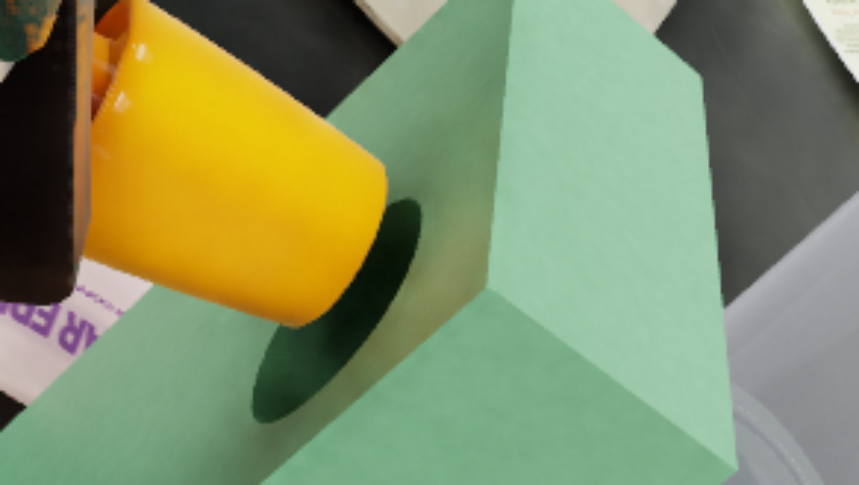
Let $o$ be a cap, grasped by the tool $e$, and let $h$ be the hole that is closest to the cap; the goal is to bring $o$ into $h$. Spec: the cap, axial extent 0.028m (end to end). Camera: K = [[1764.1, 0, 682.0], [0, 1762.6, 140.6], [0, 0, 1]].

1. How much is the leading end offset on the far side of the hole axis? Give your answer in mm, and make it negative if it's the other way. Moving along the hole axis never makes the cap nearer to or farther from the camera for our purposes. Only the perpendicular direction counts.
-1

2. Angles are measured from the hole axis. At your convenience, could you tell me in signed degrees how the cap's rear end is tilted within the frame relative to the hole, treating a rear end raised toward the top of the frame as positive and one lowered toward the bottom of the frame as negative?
-8°

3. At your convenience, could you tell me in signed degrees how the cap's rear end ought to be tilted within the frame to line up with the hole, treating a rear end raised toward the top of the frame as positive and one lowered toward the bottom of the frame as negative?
+8°
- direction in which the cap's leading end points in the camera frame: [0.74, 0.46, 0.48]
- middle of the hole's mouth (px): (336, 307)
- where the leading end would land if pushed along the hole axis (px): (369, 268)

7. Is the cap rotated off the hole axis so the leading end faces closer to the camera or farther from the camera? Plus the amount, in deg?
4° farther
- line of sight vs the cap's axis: 69°
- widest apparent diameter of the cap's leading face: 192 px
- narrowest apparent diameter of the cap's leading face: 68 px
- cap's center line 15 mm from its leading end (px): (169, 158)
